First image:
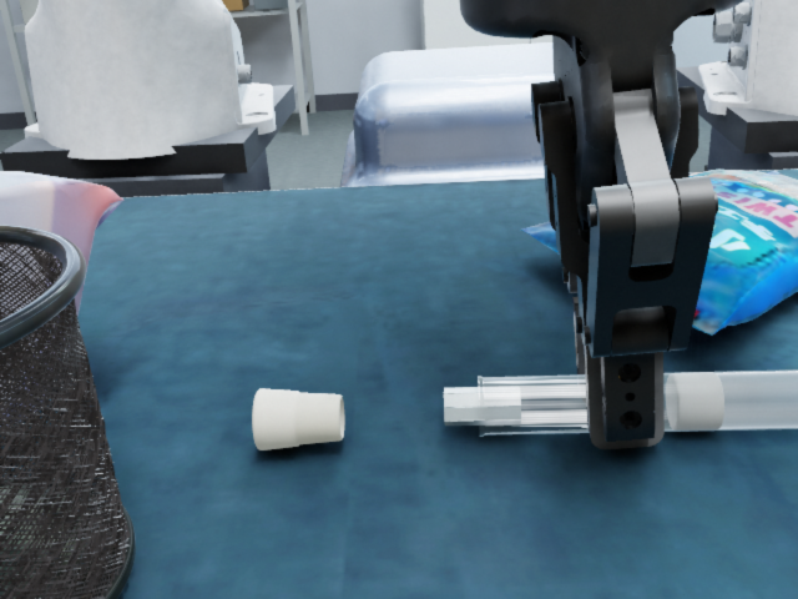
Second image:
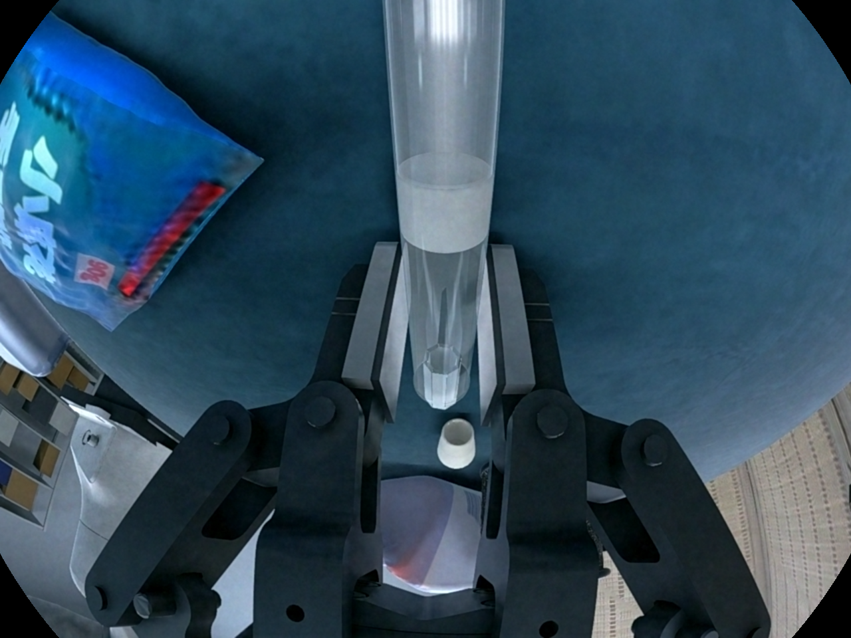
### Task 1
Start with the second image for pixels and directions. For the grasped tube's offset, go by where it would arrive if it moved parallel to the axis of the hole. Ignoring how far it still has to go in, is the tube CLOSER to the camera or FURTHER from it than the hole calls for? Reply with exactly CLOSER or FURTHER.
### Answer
FURTHER
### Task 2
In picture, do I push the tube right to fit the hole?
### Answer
Yes
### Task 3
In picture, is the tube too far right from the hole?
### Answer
No
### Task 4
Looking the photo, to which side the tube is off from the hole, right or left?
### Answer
Left
